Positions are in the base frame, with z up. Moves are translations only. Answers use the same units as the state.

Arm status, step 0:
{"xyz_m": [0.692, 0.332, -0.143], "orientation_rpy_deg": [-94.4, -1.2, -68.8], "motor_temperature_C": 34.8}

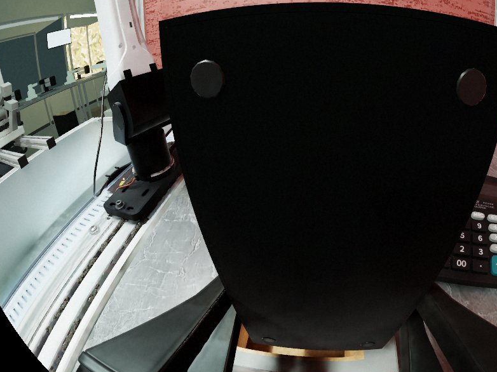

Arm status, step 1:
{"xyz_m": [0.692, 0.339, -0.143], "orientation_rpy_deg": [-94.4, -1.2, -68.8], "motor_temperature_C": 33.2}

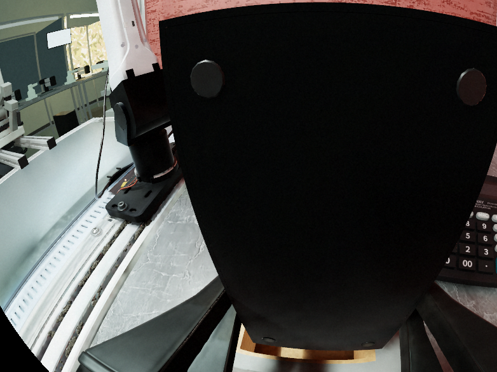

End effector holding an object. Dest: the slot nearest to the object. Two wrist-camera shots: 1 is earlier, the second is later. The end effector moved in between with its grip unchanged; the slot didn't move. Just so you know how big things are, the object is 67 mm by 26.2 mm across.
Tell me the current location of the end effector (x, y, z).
[0.692, 0.339, -0.143]
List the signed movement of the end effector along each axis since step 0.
[0.000, 0.007, 0.000]
